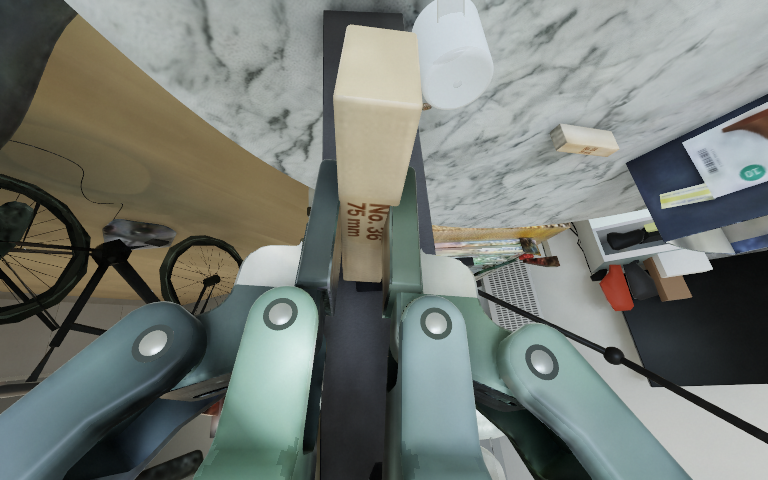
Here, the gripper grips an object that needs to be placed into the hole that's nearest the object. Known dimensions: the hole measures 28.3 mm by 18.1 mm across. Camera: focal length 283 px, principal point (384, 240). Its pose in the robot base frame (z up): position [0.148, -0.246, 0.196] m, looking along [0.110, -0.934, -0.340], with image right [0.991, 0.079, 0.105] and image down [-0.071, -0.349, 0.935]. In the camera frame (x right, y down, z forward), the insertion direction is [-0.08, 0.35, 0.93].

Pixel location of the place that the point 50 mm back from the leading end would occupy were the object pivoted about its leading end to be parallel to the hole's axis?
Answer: (366, 190)
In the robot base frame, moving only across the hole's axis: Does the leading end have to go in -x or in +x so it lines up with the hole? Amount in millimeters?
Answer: +x, 5 mm
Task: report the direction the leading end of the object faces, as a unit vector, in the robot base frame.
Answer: [-0.04, -0.98, 0.18]
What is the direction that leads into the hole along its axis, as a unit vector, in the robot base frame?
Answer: [0.00, -1.00, 0.00]
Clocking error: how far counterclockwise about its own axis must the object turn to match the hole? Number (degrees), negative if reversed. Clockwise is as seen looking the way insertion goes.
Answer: 6
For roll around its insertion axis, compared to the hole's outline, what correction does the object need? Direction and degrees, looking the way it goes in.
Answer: Counterclockwise 6°
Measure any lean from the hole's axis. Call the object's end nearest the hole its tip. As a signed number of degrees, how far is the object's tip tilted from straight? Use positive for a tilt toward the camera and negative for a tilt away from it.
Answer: +10°
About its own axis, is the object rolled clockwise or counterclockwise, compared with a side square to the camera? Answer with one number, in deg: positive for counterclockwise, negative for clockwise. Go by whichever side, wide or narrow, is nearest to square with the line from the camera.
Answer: 1
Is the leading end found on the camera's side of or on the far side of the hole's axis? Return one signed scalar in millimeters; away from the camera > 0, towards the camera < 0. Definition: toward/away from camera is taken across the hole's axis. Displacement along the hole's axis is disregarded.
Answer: -1
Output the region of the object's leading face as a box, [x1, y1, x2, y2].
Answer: [342, 226, 382, 283]
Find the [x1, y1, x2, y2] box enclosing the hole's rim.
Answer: [353, 226, 399, 292]
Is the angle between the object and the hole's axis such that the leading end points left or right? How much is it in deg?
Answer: 0°
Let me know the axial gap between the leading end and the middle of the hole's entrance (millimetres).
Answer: 6 mm
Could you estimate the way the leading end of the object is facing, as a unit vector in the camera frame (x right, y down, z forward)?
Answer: [-0.10, 0.51, 0.85]
